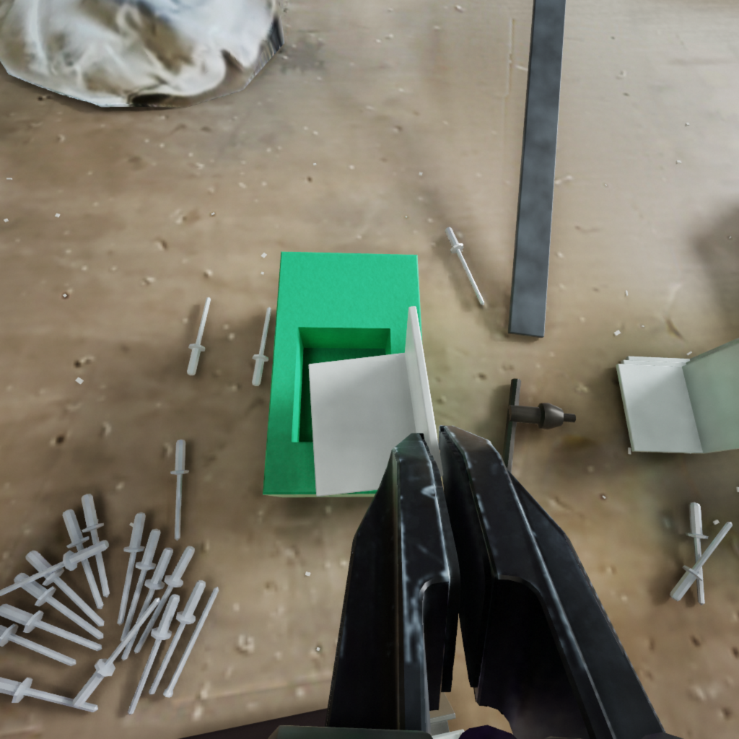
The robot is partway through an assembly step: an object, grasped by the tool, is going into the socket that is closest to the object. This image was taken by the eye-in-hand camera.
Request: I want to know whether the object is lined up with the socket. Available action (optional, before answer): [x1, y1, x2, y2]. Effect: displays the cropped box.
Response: [200, 220, 560, 580]
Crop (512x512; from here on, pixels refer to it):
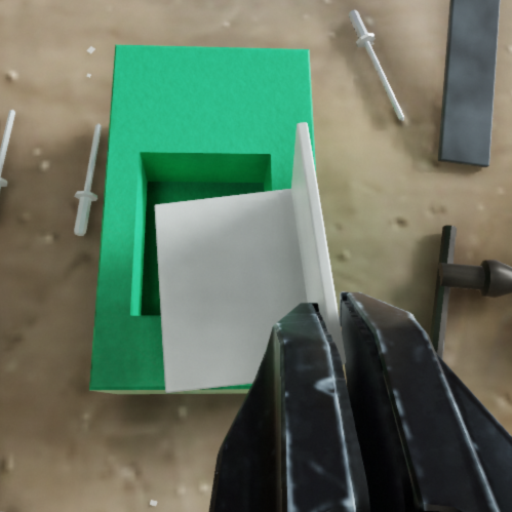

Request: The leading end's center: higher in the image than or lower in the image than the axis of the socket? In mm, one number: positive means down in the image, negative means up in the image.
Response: +16.7

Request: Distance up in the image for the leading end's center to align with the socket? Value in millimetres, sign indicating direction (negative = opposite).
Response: +16.7

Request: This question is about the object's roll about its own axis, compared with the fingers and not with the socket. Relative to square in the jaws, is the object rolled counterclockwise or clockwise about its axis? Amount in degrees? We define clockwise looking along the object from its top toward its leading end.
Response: 7 degrees counterclockwise

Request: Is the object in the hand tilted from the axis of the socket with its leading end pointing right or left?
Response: right

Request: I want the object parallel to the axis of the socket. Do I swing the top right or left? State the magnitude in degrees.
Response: 6 degrees right

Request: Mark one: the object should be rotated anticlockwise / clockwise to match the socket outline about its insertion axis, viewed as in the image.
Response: clockwise

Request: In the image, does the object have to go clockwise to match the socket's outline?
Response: Yes.

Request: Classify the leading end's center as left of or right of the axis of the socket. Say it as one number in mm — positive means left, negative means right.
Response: -7.6

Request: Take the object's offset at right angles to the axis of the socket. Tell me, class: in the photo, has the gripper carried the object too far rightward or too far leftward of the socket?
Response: It has carried it too far rightward.
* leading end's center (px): (236, 286)
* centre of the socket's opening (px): (204, 230)
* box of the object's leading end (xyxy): [155, 190, 326, 393]
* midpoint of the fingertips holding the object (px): (325, 304)
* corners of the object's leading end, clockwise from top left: (155, 207), (299, 190), (326, 375), (166, 393)
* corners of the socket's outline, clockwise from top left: (139, 152), (270, 153), (275, 315), (130, 315)
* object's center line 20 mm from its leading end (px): (229, 265)
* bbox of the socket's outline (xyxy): [130, 152, 275, 315]
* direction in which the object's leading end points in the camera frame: [0.05, 0.32, 0.94]
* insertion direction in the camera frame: [-0.05, 0.33, 0.94]
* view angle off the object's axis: 12 degrees
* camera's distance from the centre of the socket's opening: 14.3 cm
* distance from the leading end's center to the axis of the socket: 18.3 mm
